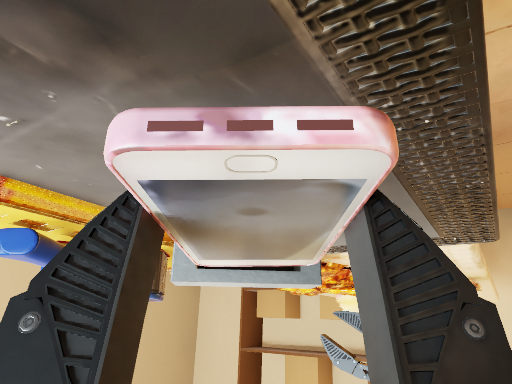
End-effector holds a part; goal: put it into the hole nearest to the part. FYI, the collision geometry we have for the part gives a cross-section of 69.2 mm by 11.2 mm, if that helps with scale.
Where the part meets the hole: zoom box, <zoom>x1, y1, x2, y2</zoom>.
<zoom>120, 50, 420, 350</zoom>
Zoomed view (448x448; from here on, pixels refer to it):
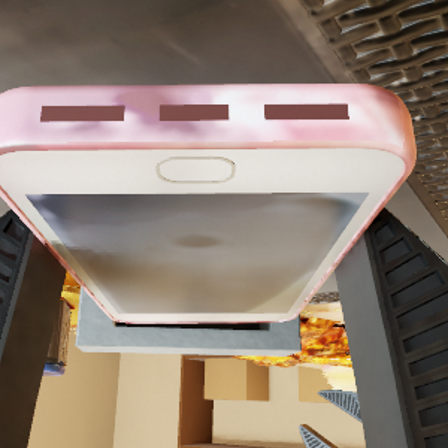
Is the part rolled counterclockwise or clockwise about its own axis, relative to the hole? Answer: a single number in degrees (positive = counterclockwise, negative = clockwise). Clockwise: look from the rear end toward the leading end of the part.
0.9
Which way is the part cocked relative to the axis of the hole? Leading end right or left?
Right
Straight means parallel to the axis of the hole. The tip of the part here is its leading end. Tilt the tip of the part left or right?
Left
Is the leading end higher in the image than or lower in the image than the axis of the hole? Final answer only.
Lower
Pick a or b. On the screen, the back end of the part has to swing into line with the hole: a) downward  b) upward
a
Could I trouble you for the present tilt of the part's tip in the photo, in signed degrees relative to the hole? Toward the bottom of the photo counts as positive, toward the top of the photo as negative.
+2.5°
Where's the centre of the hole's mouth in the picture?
(193,313)
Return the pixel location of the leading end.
(203,309)
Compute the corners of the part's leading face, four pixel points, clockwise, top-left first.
(128,296), (277,295), (279,323), (127,324)
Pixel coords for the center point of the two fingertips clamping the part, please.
(200,206)
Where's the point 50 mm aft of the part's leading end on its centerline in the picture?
(201,275)
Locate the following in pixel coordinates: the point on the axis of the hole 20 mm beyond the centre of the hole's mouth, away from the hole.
(197,306)
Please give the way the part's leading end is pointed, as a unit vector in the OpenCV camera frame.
[0.01, 0.37, 0.93]
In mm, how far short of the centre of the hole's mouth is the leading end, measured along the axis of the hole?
Can't tell exactly from nearly end-on: about 25 to 51 mm. A look from the side would help.
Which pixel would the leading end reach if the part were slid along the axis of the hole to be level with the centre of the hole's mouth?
(194,322)
